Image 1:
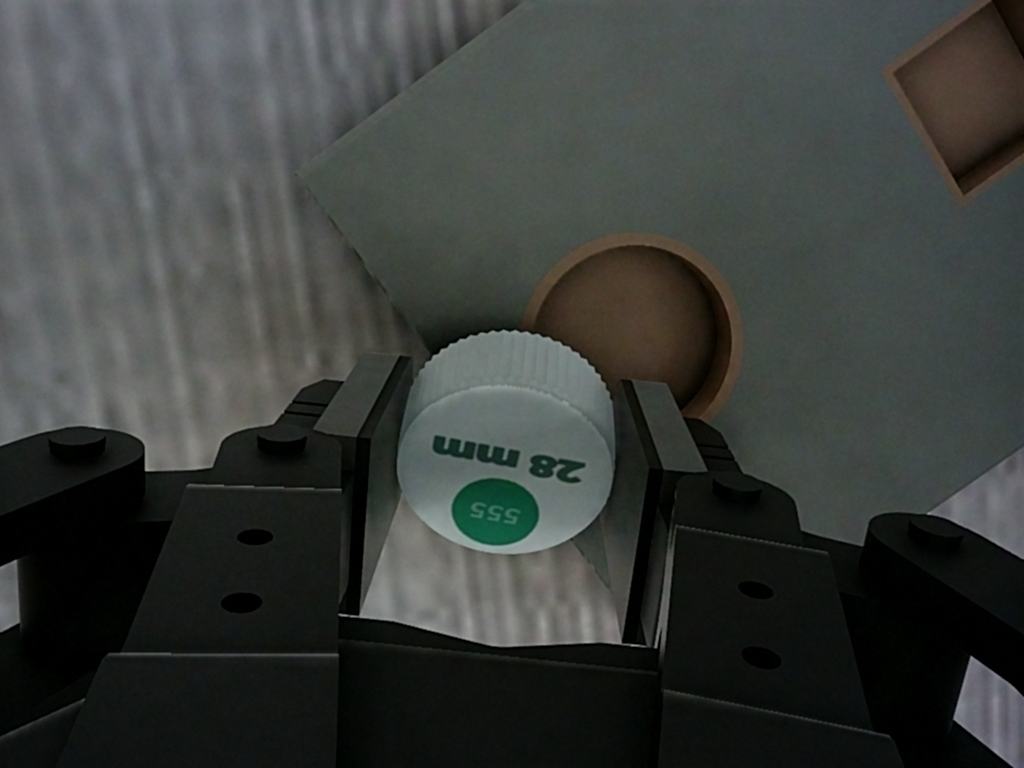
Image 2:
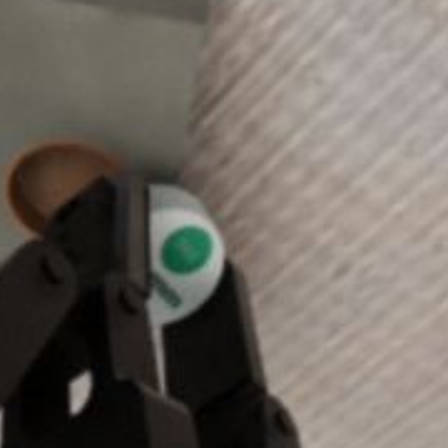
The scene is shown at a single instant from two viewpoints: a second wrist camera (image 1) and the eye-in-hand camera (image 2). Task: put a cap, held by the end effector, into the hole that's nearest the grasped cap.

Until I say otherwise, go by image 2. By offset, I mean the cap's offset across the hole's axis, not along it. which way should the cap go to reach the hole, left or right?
left
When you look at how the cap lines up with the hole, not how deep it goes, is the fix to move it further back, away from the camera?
No
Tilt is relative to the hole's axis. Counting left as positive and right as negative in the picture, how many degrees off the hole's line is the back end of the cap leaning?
-17.1°
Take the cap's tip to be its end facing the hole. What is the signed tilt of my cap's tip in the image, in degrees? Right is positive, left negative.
-17.1°
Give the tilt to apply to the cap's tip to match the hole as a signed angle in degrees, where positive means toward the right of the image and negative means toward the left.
+17.1°
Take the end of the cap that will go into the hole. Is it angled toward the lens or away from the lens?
Away from the lens
